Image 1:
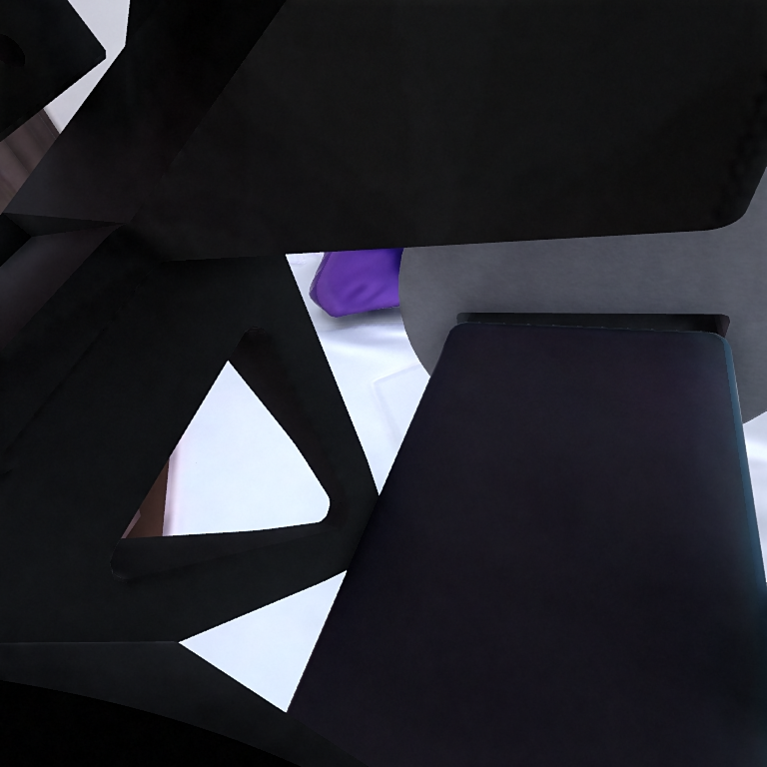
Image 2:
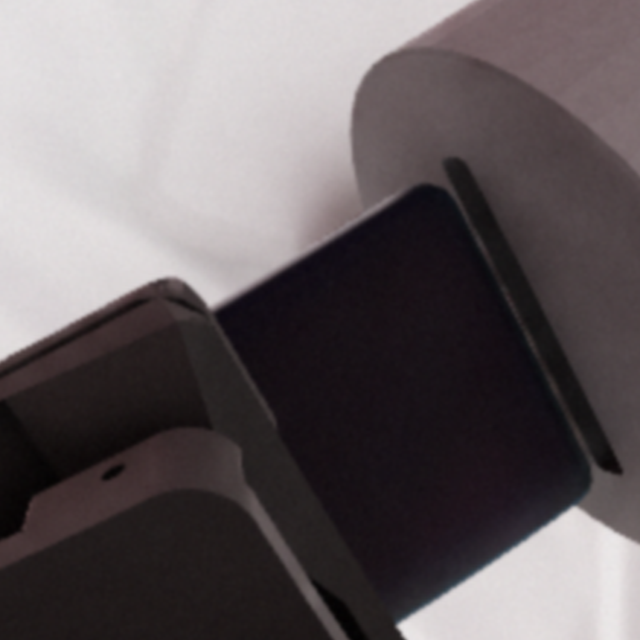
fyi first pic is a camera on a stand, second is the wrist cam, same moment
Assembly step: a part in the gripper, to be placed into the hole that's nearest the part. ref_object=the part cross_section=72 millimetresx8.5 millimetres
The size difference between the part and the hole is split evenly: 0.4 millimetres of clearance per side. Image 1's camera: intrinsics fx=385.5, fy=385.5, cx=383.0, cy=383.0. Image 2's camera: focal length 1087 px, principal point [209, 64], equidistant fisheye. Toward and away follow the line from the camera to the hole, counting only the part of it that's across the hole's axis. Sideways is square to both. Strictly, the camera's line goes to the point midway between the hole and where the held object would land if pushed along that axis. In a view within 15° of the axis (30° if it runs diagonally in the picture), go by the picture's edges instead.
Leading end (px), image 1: [570, 333]
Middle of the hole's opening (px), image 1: [572, 326]
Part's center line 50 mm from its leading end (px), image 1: [544, 482]
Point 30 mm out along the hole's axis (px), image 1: [559, 390]
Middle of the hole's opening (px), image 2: [537, 324]
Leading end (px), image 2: [522, 336]
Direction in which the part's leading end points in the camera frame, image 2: [0.86, -0.49, 0.16]
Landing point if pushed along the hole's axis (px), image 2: [537, 324]
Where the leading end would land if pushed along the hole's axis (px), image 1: [572, 326]

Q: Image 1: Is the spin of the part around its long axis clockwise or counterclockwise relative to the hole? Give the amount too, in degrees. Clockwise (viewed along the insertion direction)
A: Clockwise, 2°

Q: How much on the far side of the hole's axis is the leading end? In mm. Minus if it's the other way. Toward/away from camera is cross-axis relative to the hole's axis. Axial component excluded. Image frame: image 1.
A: 0.0

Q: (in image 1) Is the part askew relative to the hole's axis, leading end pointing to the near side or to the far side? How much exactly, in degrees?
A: Near side, 8°

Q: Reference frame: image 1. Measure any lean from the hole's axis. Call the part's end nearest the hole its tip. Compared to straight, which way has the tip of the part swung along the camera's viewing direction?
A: Toward the camera
